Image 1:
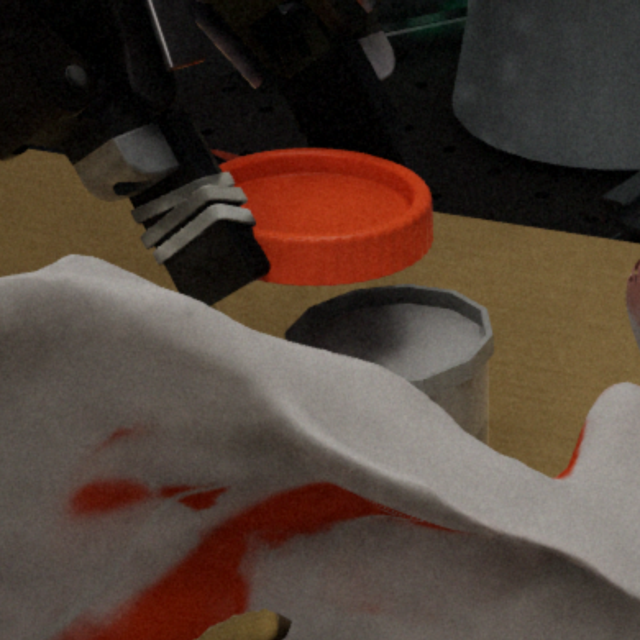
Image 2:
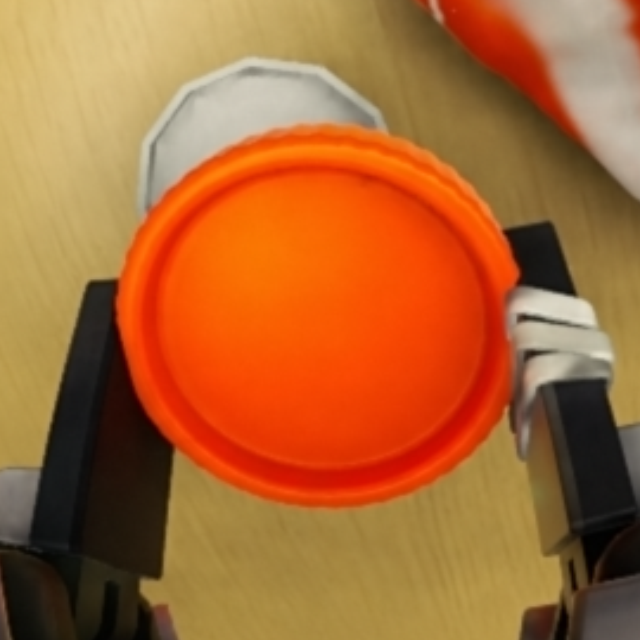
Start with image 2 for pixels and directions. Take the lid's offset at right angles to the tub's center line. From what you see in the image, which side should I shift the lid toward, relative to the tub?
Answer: The left
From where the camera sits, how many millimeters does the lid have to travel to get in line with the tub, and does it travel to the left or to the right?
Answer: 10.1 mm, to the left
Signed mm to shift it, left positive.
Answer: 10.1 mm
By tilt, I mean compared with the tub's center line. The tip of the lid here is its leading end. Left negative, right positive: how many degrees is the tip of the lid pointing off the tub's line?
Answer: 7°
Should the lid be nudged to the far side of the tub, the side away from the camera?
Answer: No
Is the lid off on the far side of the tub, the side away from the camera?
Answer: Yes
